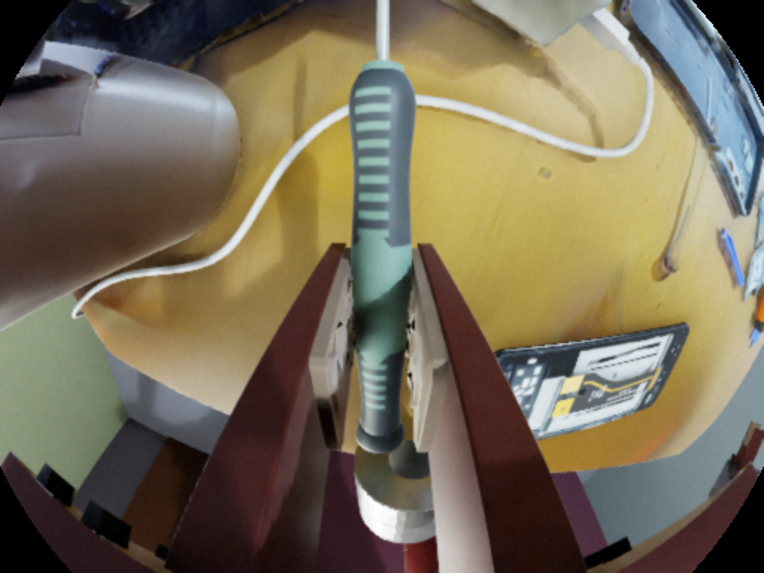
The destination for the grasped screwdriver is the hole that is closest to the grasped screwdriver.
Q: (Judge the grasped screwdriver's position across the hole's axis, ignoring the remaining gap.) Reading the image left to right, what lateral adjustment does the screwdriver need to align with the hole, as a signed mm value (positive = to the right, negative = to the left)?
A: +11.1 mm
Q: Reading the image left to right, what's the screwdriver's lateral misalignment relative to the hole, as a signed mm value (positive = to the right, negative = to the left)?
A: -11.1 mm
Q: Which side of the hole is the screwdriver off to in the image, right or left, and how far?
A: Left, 11.1 mm
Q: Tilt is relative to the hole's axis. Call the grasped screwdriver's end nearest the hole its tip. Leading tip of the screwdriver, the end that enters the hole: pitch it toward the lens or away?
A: Away
